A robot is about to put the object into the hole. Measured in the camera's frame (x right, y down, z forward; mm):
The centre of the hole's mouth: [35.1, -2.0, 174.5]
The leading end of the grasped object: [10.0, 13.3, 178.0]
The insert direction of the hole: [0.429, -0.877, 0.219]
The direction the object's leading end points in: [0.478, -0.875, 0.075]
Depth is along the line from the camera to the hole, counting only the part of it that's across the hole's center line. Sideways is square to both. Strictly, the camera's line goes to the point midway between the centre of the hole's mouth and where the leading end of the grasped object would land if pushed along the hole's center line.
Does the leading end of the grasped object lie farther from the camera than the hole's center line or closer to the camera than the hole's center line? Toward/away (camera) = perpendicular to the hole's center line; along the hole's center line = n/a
Farther
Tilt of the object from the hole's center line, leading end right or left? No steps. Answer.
Right
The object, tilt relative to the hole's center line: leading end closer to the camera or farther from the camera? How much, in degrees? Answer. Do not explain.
Closer, 8°
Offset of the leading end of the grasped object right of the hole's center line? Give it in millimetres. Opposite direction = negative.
-16.9
